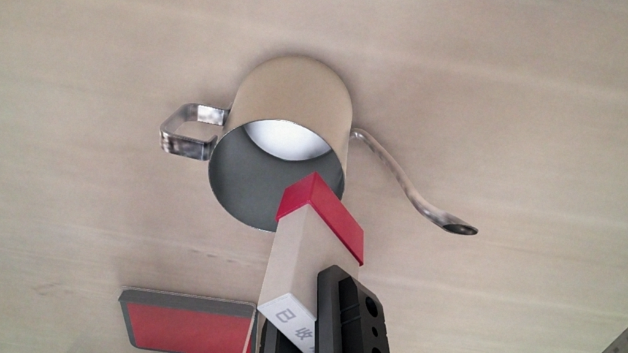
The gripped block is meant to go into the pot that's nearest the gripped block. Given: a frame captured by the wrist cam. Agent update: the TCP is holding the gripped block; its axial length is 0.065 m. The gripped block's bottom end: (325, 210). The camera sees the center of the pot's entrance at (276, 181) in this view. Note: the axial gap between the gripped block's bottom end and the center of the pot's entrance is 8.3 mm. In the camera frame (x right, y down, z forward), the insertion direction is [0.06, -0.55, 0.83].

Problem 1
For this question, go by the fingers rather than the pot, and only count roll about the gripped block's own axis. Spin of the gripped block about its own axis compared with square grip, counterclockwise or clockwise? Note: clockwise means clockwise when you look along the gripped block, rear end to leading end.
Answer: Clockwise
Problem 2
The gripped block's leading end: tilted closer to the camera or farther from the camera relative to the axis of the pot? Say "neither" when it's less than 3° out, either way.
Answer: neither
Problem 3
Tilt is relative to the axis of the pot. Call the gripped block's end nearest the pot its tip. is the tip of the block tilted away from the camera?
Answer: yes
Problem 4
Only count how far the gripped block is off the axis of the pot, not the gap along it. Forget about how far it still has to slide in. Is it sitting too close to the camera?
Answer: No
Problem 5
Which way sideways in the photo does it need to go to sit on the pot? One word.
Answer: left
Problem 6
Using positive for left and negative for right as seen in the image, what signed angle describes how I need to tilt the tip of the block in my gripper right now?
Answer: 3°
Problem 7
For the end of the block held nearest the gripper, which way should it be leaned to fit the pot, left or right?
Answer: right
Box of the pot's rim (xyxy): [209, 120, 343, 232]
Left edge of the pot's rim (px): (209, 171)
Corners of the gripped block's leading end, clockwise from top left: (284, 189), (316, 170), (364, 231), (333, 246)
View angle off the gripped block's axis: 36°
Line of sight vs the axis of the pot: 35°
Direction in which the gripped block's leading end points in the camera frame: [0.11, -0.51, 0.86]
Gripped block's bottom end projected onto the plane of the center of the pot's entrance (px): (325, 199)
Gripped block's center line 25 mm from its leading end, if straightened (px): (322, 249)
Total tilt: 4°
